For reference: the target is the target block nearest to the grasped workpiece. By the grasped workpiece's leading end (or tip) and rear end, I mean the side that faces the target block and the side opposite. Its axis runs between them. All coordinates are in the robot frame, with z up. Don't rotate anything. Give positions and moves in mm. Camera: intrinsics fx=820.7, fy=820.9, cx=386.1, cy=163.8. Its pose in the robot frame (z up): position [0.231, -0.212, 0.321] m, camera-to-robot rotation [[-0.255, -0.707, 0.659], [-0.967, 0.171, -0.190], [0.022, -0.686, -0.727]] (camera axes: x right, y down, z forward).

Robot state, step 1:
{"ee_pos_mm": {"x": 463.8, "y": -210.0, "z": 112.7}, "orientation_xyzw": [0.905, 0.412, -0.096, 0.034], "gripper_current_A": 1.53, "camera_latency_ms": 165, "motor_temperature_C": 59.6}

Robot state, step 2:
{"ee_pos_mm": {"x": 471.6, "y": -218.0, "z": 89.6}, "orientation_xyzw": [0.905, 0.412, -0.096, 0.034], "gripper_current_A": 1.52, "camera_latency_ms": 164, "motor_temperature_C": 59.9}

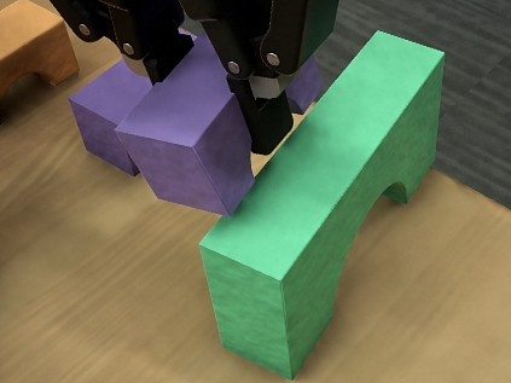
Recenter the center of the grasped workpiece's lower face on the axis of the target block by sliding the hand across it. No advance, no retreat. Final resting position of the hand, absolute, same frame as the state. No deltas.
{"x": 474.5, "y": -256.5, "z": 89.6}
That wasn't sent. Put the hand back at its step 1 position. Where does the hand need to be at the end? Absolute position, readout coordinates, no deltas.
{"x": 463.8, "y": -210.0, "z": 112.7}
